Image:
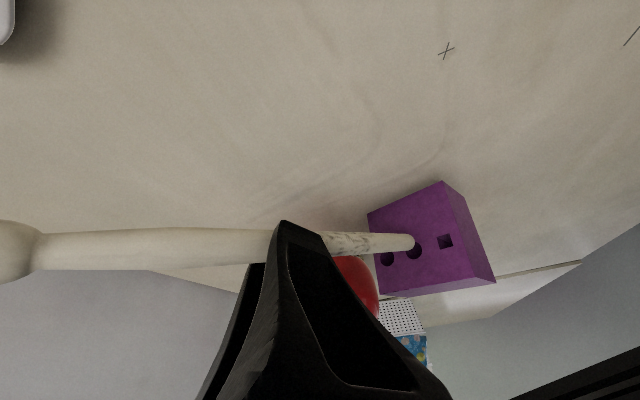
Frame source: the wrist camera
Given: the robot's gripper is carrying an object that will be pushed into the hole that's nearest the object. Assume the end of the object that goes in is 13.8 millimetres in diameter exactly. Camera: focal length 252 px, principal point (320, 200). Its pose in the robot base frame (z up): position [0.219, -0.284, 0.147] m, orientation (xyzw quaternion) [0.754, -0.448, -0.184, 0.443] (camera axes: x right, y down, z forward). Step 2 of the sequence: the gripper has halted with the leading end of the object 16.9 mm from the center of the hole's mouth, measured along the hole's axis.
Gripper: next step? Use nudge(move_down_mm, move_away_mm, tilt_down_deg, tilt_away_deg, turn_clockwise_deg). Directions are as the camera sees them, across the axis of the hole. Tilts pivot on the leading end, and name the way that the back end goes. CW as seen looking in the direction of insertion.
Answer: nudge(5.2, 2.5, -9, 9, 0)
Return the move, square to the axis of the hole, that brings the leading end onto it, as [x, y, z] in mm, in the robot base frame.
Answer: [-5.1, 0.9, 2.5]
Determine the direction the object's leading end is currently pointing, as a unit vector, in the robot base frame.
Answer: [-0.19, -0.96, -0.22]
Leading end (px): (407, 242)
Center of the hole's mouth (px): (413, 250)
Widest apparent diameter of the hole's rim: 18 px
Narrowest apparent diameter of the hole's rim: 16 px
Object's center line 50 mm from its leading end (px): (378, 242)
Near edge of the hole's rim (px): (421, 253)
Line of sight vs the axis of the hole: 30 deg
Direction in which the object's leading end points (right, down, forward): [0.67, 0.11, 0.73]
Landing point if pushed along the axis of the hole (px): (417, 245)
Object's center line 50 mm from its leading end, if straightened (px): (371, 229)
